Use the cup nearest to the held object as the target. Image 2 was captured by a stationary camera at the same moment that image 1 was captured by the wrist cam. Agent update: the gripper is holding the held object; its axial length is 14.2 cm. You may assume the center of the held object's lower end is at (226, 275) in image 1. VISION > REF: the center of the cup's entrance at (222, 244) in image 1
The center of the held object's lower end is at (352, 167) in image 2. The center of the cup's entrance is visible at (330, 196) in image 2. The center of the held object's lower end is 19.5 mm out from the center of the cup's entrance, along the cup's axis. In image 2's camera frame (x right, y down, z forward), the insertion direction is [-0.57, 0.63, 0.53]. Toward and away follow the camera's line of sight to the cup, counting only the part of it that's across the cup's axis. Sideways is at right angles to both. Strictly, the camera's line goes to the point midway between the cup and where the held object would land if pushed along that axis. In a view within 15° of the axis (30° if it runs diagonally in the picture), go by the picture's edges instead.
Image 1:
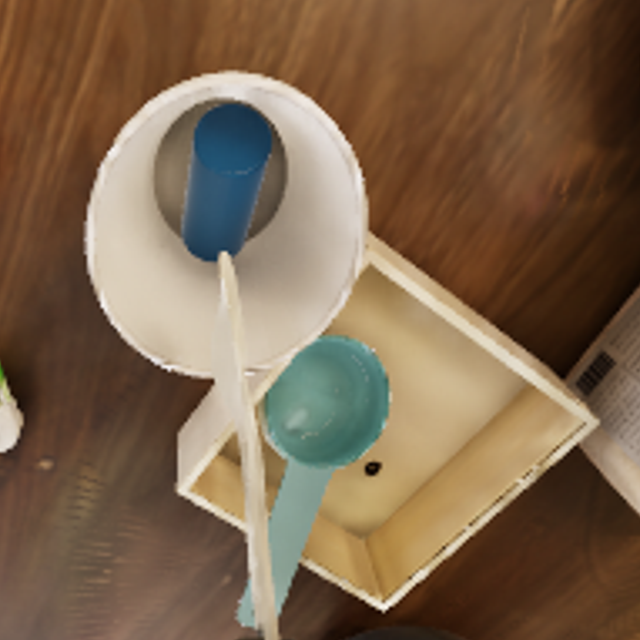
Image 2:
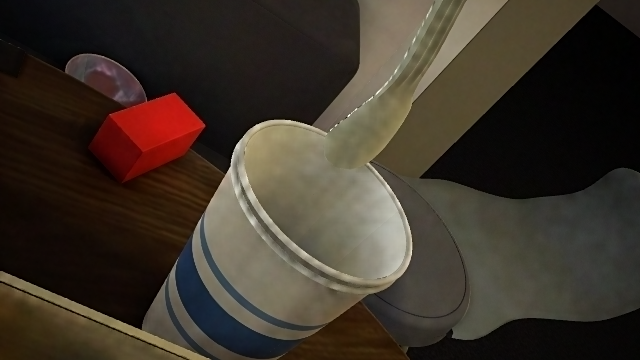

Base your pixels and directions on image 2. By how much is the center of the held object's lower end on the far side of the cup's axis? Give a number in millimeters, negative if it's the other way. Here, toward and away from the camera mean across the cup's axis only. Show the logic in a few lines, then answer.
Image 2: leading end at (352, 167), cup at (330, 196)
Image 1: leading end at (226, 275), cup at (222, 244)
Let g be the gap along the axis, d the offset away from image 2's camera, and s the offset to the right in image 2
s ≈ -1.2 mm
In image 2 it looks 14.5 mm out along the axis: 0.84 g + 0.53 d = 14.5
In image 1 it looks 8.4 mm out along the axis: 0.24 g - 0.9 d - 0.37 s = 8.4
Solving: g = 19.6 mm, d = -3.6 mm
Answer: -3.6
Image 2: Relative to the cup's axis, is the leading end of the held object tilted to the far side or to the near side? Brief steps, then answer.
If it were straight, the held object would be seen about 60° from end-on
It's seen about 39° from end-on
Its tail end leans 60 - 39 = 21° to the near side, so its leading end points to the far side
Answer: far side
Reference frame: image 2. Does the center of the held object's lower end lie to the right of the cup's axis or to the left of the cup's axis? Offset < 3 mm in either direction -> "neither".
neither
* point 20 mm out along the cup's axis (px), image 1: (224, 262)
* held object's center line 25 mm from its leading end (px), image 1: (234, 334)
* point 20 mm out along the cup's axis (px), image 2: (358, 165)
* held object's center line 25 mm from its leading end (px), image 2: (374, 131)
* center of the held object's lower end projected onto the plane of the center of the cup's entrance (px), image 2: (324, 197)
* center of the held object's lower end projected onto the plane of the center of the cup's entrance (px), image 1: (224, 257)
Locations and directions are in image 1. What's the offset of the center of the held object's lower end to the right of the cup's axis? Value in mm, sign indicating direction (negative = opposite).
0.9
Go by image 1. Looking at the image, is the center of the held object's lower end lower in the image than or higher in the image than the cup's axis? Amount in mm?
3.8 mm lower
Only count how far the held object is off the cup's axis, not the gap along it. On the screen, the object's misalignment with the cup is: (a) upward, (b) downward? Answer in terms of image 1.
(b) downward
